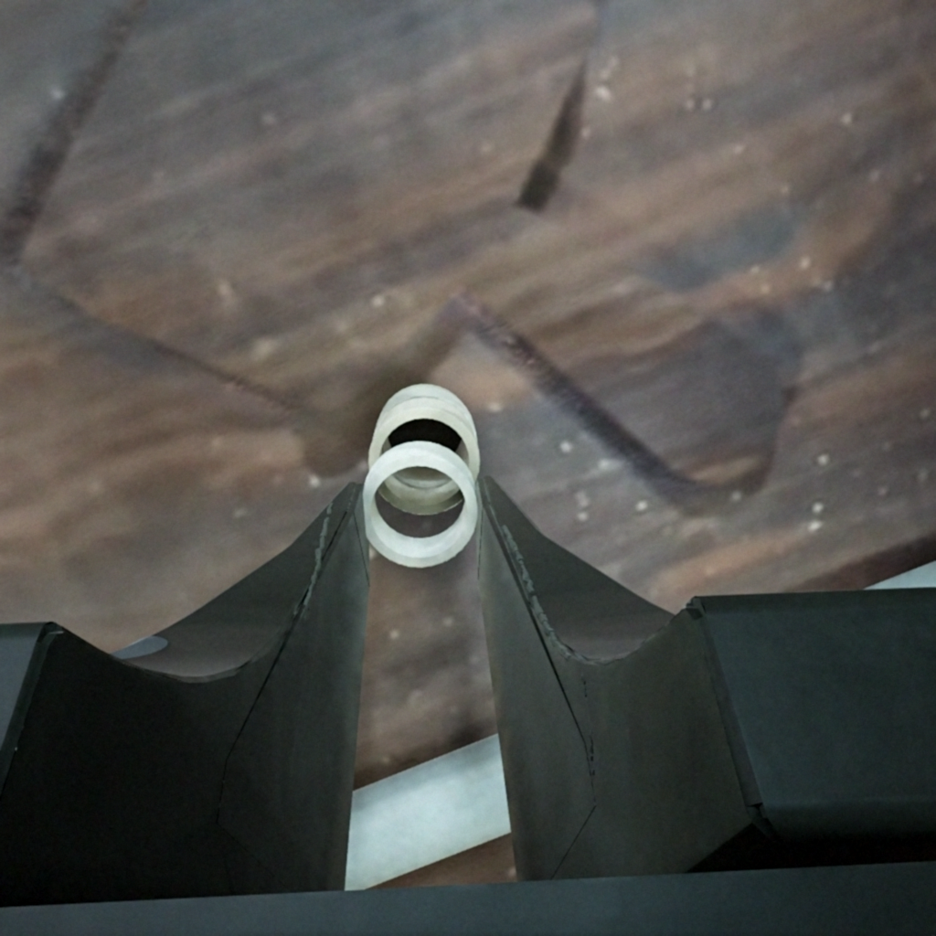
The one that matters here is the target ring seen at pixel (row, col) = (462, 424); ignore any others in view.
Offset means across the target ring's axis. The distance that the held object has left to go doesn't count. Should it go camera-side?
Yes.

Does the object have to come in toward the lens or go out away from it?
in
